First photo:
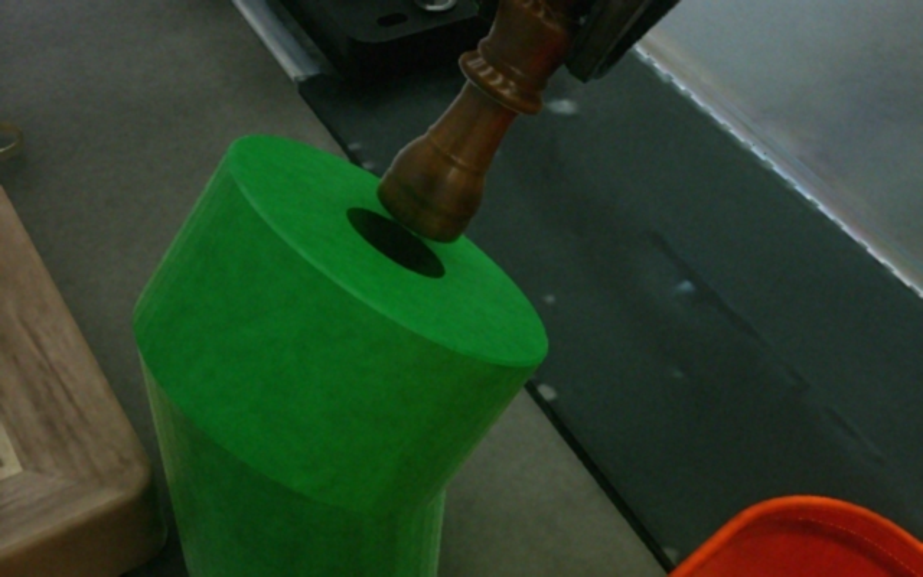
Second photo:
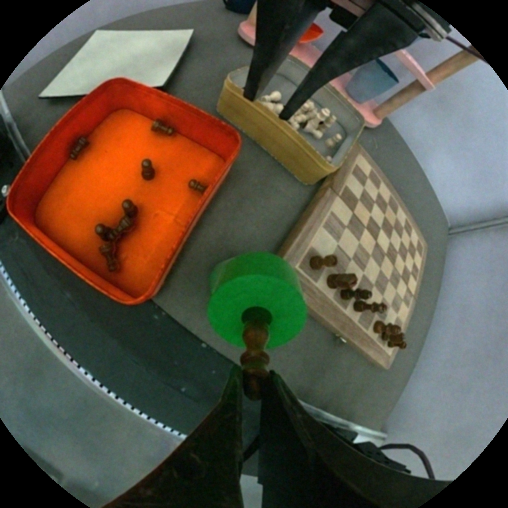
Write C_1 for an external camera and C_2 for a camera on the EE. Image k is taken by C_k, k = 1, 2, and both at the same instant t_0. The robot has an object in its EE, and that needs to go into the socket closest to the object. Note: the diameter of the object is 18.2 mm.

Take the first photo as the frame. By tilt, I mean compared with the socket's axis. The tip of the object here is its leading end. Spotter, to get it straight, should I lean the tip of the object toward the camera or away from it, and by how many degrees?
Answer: Toward the camera, 6.3°
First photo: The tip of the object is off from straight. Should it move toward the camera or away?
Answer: toward
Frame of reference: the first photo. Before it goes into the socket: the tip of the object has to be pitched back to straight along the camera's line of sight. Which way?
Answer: Toward the lens
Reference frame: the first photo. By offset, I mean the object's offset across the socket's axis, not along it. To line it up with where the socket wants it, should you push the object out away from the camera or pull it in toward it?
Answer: Pull in
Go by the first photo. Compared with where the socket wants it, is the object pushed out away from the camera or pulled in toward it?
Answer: Pushed out
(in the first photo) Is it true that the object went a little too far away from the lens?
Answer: Yes
